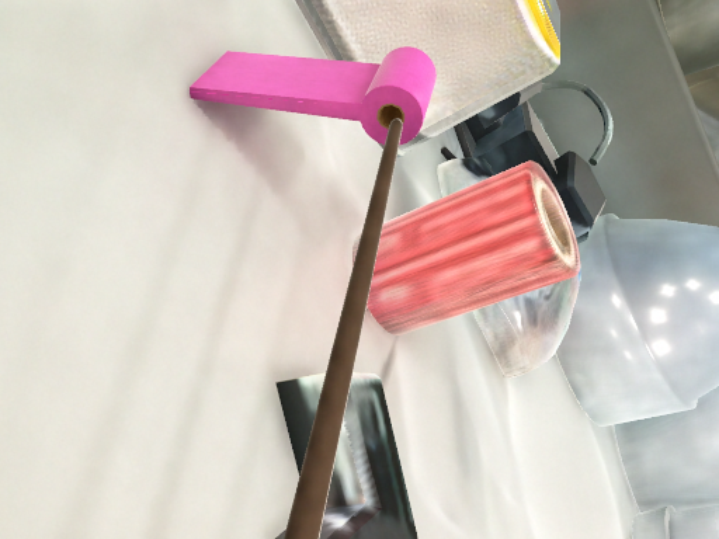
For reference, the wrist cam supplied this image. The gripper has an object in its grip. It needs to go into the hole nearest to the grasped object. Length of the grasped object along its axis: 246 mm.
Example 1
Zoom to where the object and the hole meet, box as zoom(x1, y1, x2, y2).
zoom(330, 60, 480, 210)
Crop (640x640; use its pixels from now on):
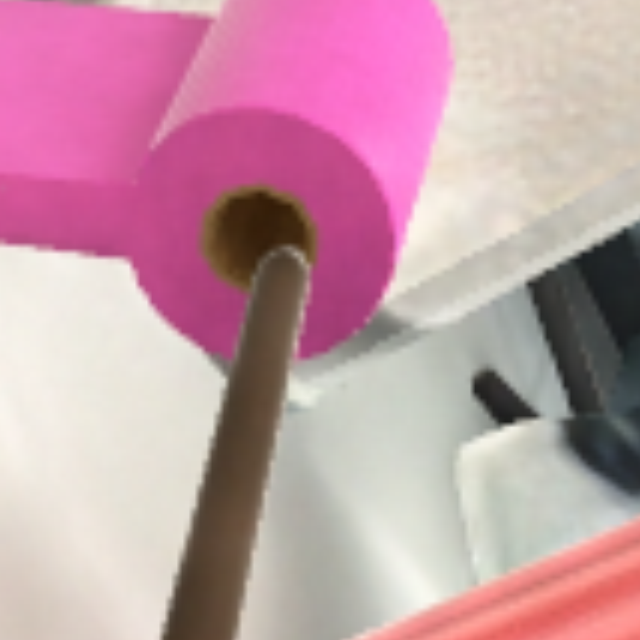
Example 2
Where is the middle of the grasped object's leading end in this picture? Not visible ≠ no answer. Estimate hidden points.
(285, 263)
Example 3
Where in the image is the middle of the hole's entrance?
(259, 240)
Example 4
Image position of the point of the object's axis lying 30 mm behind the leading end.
(223, 534)
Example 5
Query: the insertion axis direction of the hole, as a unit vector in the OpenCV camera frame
[0.20, -0.57, 0.79]
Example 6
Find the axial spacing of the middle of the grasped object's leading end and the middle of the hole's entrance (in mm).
8.2 mm
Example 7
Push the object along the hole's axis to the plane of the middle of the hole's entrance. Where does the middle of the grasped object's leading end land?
(302, 219)
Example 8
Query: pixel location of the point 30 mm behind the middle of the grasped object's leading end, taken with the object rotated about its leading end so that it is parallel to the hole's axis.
(215, 447)
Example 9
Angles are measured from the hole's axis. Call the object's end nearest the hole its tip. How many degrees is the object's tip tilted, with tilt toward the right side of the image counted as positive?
-5°
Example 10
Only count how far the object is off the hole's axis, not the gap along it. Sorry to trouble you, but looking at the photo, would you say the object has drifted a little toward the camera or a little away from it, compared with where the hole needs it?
toward
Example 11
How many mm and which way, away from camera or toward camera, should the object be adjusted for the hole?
2.9 mm away from the camera.
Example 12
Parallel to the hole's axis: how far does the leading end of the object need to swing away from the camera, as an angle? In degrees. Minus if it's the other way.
12
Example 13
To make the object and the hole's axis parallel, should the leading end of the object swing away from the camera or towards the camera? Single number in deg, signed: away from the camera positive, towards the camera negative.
12
